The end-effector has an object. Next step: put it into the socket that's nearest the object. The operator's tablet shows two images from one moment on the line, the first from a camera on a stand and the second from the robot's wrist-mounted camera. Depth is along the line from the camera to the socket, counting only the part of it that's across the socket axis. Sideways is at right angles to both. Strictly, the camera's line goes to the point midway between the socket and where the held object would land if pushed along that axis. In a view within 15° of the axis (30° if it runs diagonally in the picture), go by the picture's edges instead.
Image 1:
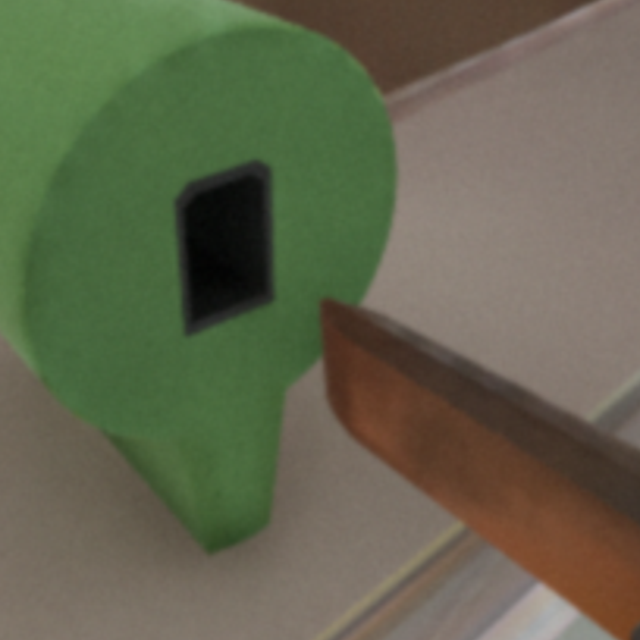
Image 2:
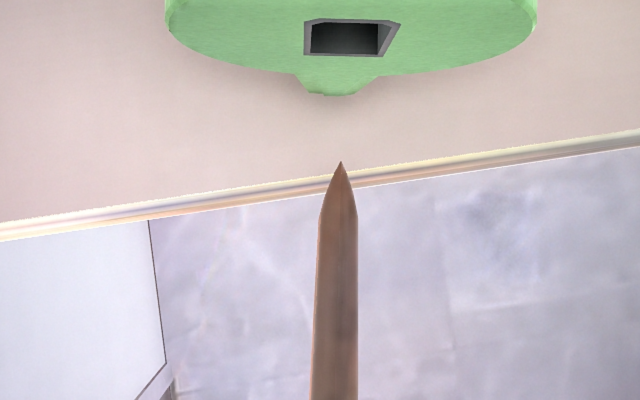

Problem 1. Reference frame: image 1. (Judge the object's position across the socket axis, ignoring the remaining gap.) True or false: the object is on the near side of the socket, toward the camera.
False
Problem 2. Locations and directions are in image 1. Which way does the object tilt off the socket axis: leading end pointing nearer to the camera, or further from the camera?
further
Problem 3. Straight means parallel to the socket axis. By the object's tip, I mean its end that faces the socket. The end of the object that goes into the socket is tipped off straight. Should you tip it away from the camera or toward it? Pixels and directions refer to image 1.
toward
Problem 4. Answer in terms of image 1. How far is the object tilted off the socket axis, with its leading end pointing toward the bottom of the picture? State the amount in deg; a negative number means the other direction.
3
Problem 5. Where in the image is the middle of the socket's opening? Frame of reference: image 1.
(227, 247)
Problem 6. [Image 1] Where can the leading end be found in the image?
(322, 344)
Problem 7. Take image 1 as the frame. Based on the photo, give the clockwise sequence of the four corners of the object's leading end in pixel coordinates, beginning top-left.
(312, 294), (324, 290), (331, 392), (319, 397)
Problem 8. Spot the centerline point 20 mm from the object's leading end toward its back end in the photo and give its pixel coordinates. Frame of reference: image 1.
(466, 436)
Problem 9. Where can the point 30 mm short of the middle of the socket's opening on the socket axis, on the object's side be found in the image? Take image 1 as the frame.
(410, 377)
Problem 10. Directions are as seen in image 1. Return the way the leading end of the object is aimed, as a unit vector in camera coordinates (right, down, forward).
[-0.46, -0.31, 0.83]
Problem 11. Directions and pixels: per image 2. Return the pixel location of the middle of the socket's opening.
(347, 39)
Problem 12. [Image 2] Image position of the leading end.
(338, 166)
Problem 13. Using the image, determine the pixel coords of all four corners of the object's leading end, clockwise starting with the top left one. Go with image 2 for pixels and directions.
(336, 159), (346, 159), (340, 172), (331, 171)
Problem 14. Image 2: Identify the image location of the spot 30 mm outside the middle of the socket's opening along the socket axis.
(344, 245)
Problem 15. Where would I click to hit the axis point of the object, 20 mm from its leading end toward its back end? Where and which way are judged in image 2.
(334, 300)
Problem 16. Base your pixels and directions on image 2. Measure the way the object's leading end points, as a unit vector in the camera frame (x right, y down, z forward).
[0.03, -0.99, 0.10]
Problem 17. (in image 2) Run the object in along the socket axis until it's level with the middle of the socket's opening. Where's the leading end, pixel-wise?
(340, 44)
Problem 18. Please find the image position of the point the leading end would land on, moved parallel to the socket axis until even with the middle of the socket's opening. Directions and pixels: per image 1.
(221, 270)
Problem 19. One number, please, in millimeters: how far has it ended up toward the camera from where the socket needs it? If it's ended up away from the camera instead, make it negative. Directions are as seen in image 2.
-2.6 mm
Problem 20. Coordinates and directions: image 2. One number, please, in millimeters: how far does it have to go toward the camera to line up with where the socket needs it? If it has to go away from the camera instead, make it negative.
+2.6 mm
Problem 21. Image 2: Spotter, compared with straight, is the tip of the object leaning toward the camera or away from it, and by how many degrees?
Away from the camera, 6°
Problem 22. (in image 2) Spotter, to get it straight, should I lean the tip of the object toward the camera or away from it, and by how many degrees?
Toward the camera, 6°
